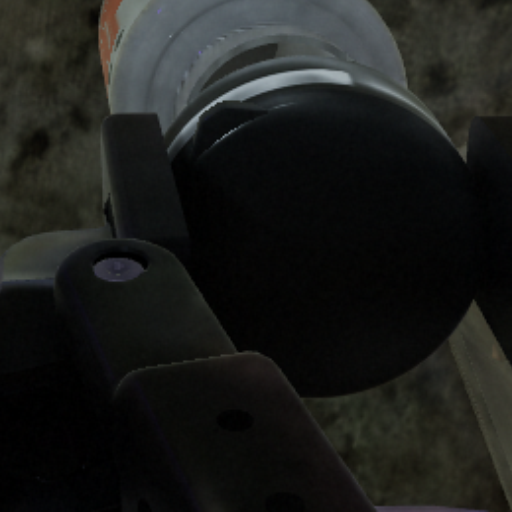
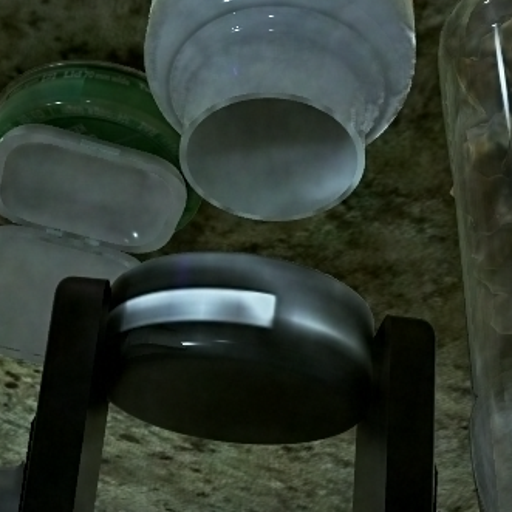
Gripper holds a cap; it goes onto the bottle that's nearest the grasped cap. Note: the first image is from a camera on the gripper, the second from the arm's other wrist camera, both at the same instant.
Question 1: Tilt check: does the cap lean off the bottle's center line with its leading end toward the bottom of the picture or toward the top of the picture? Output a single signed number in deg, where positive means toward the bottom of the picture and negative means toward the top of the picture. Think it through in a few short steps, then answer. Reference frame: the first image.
Leading end at [300, 202]
10 mm back along its center line: [313, 238]
If it were straight, that would be at [315, 226]
The difference has a component of 12.6 px toward the bottom of the picture
At about 8.1 px/mm, that's 12.6 / 8.1 = 1.6 mm
Its back end leans asin(1.6 / 10) = 9° that way, so its leading end points toward the top of the picture
=> -9
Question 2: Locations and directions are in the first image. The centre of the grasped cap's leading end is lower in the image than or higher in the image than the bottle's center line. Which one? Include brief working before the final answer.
Leading end at [300, 202], bottle at [283, 137]
Gap along the axis ≈ 31.1 mm
Pushed straight on, it lands at [263, 142]
Its miss has a component of 4.8 px toward the bottom of the picture
Scale that way ≈ 6.5 px/mm
Offset = 4.8 / 6.5 = 0.7 mm
=> lower
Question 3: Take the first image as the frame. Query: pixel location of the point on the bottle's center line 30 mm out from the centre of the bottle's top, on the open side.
[322, 194]
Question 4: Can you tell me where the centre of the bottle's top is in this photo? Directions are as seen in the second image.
[270, 161]
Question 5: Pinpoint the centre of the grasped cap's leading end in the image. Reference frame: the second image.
[239, 314]
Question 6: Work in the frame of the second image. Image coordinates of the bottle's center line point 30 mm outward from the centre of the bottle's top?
[260, 307]
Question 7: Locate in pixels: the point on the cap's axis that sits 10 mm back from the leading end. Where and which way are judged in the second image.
[232, 376]
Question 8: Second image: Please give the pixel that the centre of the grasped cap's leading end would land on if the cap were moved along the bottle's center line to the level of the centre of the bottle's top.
[252, 162]
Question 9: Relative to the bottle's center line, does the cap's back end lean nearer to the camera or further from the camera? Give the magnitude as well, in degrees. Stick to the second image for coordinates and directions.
further, 9°
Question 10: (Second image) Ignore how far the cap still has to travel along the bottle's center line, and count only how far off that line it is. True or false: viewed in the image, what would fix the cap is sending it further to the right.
True
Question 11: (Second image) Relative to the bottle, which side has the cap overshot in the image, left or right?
Left
